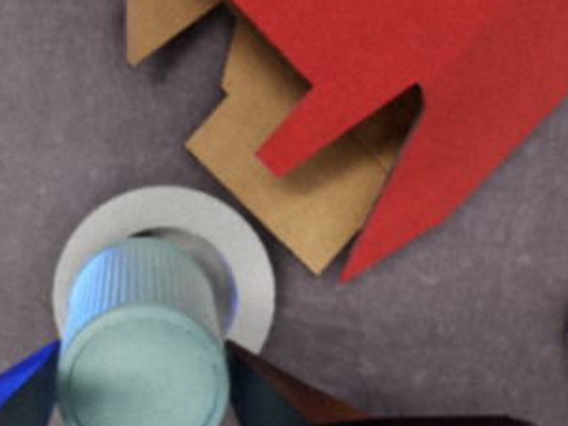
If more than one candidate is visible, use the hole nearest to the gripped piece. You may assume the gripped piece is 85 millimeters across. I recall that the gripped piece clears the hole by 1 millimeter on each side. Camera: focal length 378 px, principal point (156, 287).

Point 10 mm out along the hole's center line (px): (166, 302)
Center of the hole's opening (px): (165, 299)
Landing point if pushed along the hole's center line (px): (142, 308)
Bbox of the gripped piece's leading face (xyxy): [68, 237, 213, 378]
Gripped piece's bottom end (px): (142, 310)
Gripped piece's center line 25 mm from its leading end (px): (142, 321)
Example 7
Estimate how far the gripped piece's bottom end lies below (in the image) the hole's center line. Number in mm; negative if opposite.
+5.4
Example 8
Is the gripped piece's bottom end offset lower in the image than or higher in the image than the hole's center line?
Lower
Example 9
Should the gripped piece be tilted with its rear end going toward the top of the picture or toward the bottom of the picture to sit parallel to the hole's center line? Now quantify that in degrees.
Up, 4°
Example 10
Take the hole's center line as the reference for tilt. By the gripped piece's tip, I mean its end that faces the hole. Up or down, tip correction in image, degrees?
Down 4°
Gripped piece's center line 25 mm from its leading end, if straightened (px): (142, 318)
